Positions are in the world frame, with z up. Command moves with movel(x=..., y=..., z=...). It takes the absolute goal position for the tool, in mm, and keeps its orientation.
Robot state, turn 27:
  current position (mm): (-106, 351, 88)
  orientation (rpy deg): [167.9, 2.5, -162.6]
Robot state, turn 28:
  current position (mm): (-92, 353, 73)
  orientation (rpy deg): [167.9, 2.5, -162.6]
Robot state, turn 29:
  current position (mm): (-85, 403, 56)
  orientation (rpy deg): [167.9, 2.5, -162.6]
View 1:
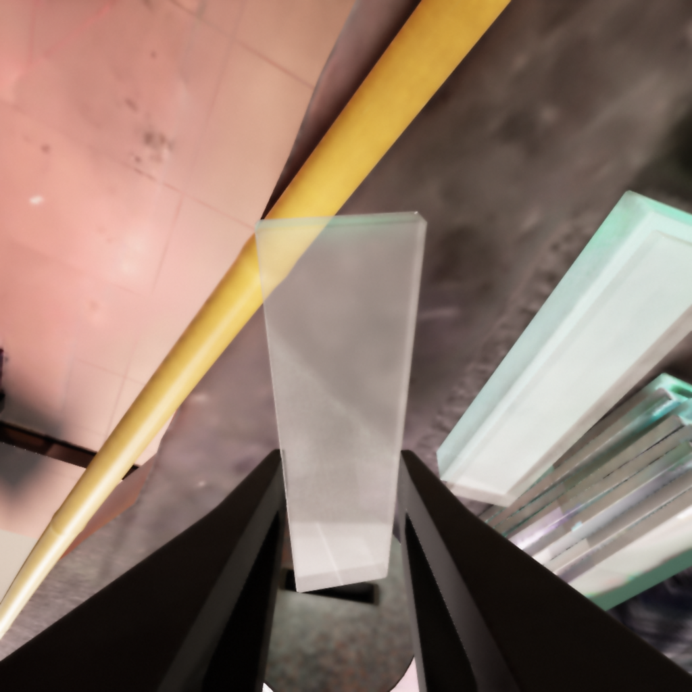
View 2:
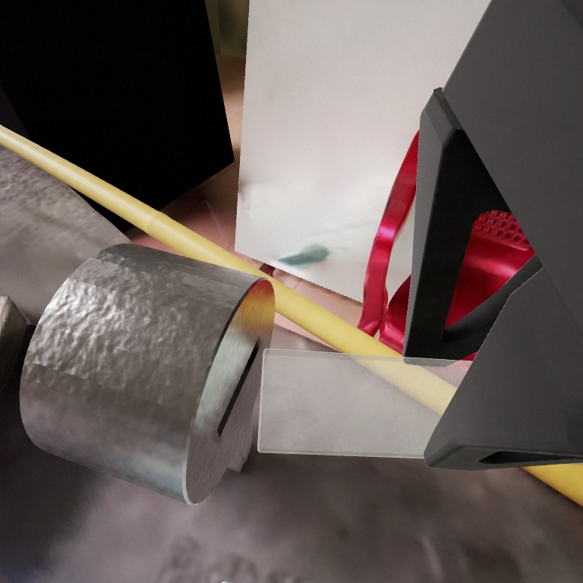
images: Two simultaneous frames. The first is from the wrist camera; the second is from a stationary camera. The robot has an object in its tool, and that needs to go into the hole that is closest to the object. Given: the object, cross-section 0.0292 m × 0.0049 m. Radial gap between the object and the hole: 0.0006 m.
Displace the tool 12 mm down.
movel(x=-85, y=403, z=44)
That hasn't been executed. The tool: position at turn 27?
(-106, 351, 88)
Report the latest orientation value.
[167.9, 2.5, -162.6]
